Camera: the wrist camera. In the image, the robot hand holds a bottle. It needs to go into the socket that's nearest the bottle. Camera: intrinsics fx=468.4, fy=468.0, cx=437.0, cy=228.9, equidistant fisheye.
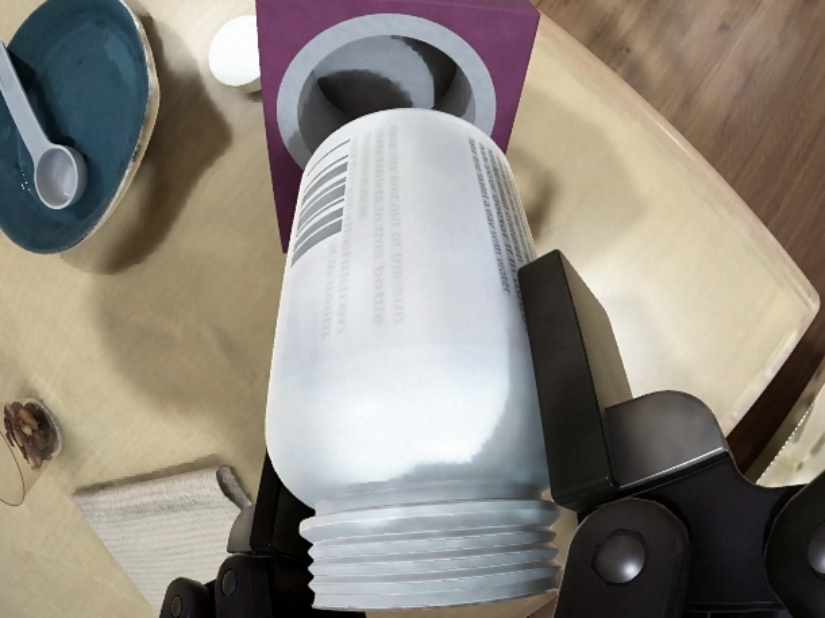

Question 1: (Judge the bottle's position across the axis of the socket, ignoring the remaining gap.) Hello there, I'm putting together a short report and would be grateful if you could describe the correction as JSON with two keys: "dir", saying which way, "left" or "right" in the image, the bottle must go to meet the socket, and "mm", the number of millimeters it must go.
{"dir": "left", "mm": 4.3}
